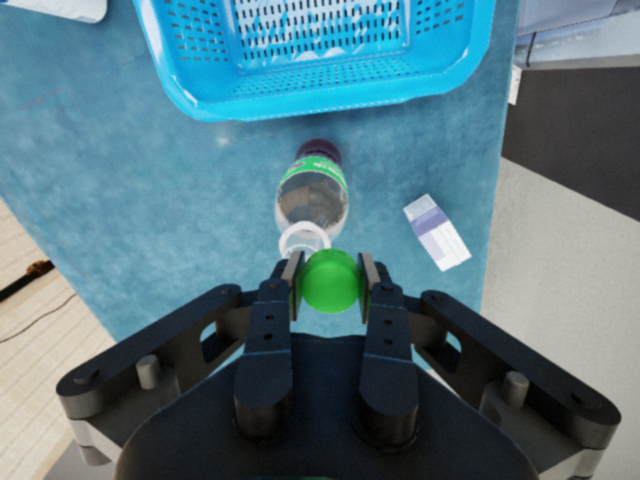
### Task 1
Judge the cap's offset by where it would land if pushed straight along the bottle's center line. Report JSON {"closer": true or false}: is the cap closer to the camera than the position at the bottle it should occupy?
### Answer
{"closer": true}

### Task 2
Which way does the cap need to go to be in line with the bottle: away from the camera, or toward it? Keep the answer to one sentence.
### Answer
It needs to go away from the camera.

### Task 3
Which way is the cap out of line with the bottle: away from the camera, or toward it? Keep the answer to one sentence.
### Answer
It is out of line toward the camera.

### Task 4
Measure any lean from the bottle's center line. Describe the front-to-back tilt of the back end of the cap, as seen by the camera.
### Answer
Leaning toward the camera

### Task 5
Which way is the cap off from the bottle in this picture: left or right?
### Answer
right

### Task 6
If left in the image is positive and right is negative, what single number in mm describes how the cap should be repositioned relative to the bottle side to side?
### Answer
+16.6 mm

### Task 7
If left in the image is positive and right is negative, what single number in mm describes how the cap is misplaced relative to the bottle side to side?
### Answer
-16.6 mm
